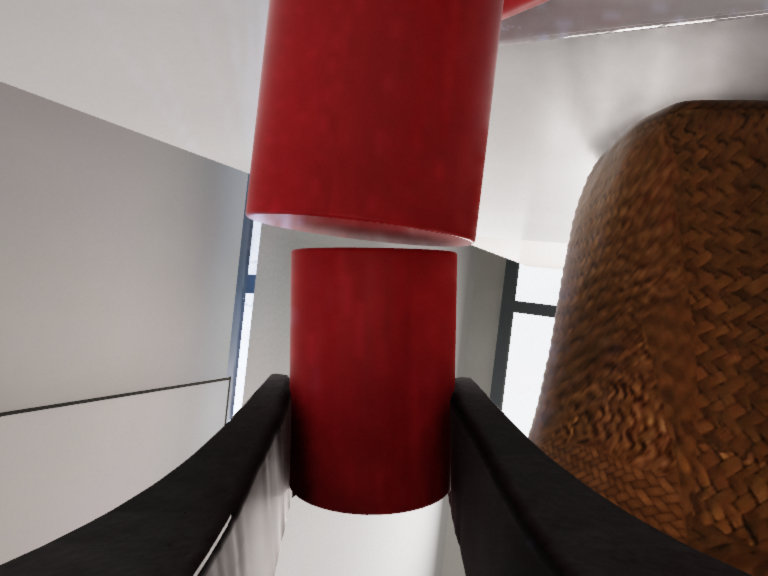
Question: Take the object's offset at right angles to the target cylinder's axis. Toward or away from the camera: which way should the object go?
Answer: Toward the camera

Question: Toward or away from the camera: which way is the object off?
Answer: Away from the camera

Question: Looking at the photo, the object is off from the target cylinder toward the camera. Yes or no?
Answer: No

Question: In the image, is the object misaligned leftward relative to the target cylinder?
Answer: No

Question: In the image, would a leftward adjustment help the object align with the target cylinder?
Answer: Yes

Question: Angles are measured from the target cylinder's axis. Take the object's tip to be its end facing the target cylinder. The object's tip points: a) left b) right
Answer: a

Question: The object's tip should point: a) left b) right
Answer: b
